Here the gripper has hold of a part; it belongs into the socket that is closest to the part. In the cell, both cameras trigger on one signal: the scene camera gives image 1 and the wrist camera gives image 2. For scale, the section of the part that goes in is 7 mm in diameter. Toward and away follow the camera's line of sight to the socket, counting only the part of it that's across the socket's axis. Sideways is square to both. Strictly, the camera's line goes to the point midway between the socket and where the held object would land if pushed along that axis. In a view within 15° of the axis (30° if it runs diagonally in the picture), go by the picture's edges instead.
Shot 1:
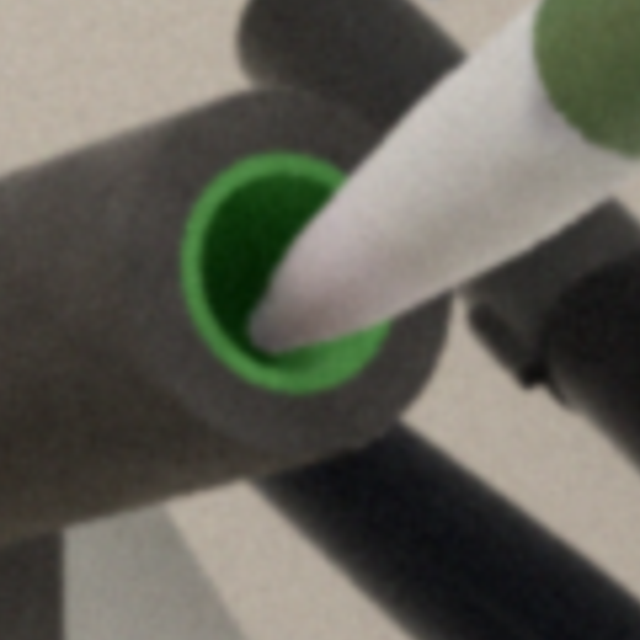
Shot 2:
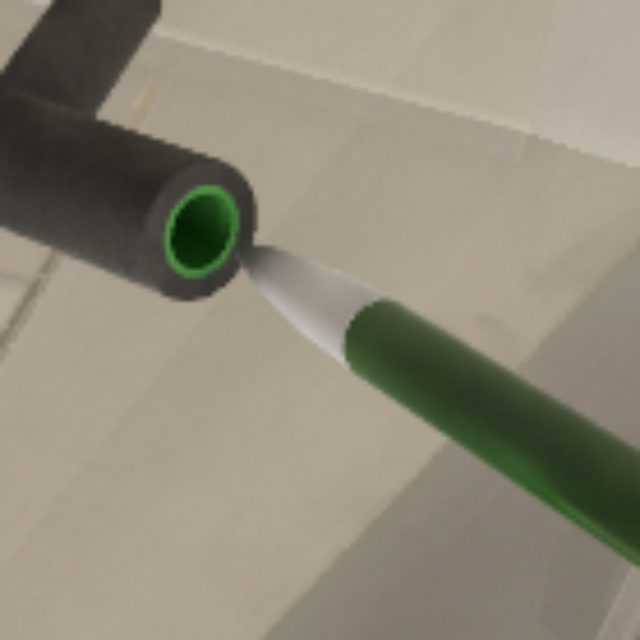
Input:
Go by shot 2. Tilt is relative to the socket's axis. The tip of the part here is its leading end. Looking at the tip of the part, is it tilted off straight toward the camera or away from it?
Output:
Away
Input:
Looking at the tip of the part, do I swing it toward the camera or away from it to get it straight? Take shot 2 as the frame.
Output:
Toward
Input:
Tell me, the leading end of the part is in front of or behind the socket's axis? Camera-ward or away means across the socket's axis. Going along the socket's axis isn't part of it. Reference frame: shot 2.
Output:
Behind
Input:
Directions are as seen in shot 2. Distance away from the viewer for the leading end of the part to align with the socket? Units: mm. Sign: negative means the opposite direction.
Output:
-4.5
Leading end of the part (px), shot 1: [258, 339]
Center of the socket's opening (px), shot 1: [289, 272]
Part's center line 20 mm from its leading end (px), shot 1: [480, 170]
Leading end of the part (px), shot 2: [240, 249]
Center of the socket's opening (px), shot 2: [201, 231]
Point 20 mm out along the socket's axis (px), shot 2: [317, 274]
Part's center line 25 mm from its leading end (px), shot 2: [346, 317]
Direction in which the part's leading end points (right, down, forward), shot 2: [-0.57, -0.18, 0.80]
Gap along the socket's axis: 2.3 mm
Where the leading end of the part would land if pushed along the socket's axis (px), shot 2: [227, 244]
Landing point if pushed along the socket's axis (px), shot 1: [233, 346]
